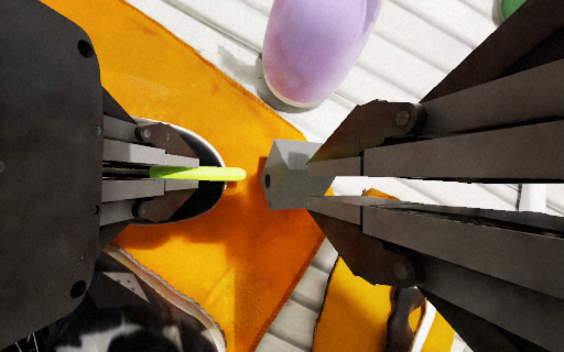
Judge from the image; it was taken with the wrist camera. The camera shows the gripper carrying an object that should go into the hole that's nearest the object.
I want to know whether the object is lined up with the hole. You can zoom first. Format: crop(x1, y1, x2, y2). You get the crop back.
crop(190, 120, 310, 240)
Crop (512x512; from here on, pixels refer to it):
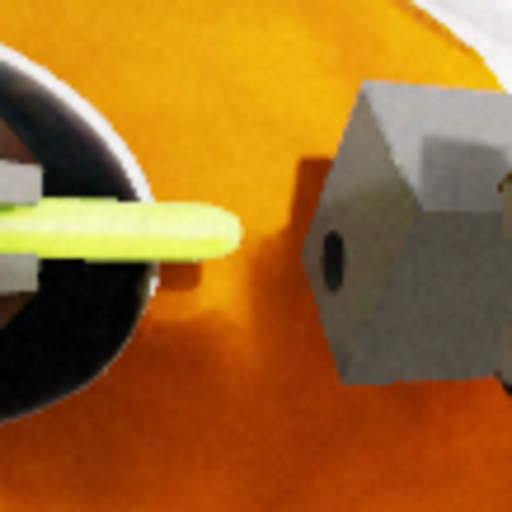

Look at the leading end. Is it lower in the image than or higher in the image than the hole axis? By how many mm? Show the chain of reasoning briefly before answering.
Leading end at (236, 233), hole at (333, 262)
Gap along the axis ≈ 20.6 mm
Pushed straight in, it lands at (341, 234)
Its miss has a component of 27.3 px toward the top of the picture
Scale that way ≈ 5.19 px/mm
Offset = 27.3 / 5.19 = 5.3 mm
Final answer: higher, 5.3 mm

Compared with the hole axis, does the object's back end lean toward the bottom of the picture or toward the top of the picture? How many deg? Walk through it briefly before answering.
Leading end at (236, 233)
30 mm back along its center line: (63, 227)
If it were straight, that would be at (63, 230)
The difference has a component of 2.3 px toward the top of the picture
At about 5.93 px/mm, that's 2.3 / 5.93 = 0.4 mm
Its back end leans asin(0.4 / 30) = 1° that way, so its leading end points toward the bottom of the picture
Final answer: up, 1 deg
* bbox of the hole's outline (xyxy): [321, 230, 345, 294]
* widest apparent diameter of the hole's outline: 64 px
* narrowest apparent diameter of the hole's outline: 23 px
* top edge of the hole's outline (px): (333, 229)
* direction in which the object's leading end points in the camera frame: [0.90, 0.03, 0.44]
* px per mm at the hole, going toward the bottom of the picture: 5.1
